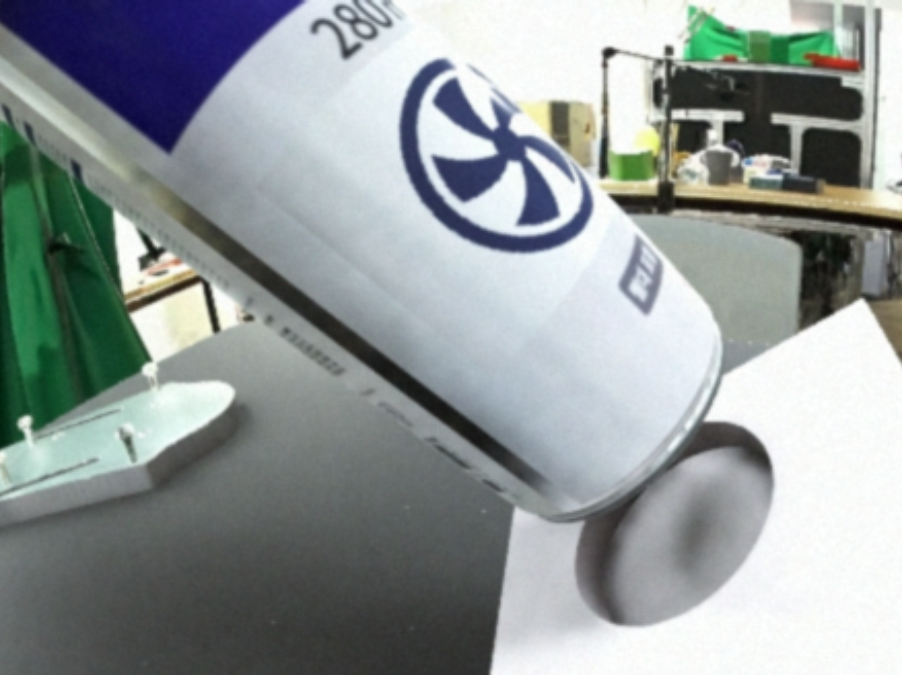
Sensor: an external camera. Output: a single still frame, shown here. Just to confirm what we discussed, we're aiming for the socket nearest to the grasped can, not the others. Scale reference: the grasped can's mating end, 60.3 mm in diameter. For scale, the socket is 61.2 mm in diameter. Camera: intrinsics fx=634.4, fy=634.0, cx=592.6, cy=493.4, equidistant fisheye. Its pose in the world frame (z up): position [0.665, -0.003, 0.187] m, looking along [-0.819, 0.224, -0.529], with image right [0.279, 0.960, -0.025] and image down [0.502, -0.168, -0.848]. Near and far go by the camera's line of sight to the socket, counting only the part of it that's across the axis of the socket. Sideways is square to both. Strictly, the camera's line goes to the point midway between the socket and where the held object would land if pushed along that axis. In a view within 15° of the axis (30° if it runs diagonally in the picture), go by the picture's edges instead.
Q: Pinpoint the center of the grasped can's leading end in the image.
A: [616, 409]

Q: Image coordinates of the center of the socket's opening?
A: [666, 516]

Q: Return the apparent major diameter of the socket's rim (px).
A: 240 px

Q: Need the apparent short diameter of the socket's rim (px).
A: 155 px

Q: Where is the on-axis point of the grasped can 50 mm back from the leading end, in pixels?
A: [445, 259]

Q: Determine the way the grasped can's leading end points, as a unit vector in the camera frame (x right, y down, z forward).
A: [0.66, 0.52, 0.54]

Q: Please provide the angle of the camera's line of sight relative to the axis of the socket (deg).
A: 50.3°

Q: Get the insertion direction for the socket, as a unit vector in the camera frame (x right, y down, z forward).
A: [0.64, 0.54, 0.55]

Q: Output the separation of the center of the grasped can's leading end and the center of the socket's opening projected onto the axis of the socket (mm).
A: 33.5 mm

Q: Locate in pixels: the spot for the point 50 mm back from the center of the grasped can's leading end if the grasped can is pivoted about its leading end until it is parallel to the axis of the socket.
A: [452, 252]

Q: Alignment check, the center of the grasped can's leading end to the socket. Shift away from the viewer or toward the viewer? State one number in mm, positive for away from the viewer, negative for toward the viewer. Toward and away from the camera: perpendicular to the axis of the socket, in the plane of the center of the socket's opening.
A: 2.5

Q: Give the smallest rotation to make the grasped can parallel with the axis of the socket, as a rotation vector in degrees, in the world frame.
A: [-2, 0, 0]

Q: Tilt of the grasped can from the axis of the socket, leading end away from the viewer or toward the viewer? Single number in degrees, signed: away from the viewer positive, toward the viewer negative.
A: -0.3

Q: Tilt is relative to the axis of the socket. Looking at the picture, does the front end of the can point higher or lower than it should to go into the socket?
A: higher

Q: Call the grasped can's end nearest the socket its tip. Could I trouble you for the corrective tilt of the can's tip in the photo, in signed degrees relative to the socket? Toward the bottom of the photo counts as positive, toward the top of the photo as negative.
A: +2.2°

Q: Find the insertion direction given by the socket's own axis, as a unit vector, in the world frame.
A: [0.00, 0.64, -0.77]

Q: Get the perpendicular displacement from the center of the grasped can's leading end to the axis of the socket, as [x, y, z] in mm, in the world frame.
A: [-1.4, -8.0, -6.7]

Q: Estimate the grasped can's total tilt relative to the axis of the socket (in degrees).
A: 2.2°
